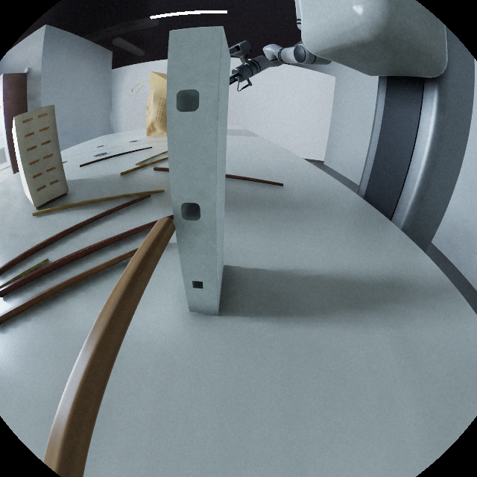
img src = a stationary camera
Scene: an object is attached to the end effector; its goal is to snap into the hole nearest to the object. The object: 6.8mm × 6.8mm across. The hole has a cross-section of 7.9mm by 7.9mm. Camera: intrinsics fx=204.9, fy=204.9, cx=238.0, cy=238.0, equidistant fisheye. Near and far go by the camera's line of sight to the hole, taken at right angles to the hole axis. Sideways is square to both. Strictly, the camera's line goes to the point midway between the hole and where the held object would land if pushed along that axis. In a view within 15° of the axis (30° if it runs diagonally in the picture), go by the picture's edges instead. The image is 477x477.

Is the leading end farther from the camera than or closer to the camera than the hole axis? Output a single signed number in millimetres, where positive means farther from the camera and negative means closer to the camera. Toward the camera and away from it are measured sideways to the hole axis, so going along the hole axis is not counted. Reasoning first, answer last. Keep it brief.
Leading end at [167, 224], hole at [190, 211]
Gap along the axis ≈ 3.9 mm
Pushed straight in, it lands at [170, 219]
Its miss has a component of 16.8 px farther from the camera
Scale that way ≈ 2.05 px/mm
Offset = 16.8 / 2.05 = 8.2 mm
=> 8.2
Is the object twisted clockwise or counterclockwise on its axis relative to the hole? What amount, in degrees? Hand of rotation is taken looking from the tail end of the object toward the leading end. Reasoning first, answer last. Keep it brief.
Across its leading end, its midline runs from [164, 217] to [169, 231]
Matched to the hole, that would run from [166, 216] to [168, 231]
So it's rolled about 13° counterclockwise
=> Counterclockwise, 13°
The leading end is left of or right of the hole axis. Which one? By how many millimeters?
Left, 5.9 mm
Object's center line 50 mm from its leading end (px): [108, 332]
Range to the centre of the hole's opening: 8.3 cm
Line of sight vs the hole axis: 30°
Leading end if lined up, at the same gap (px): [188, 216]
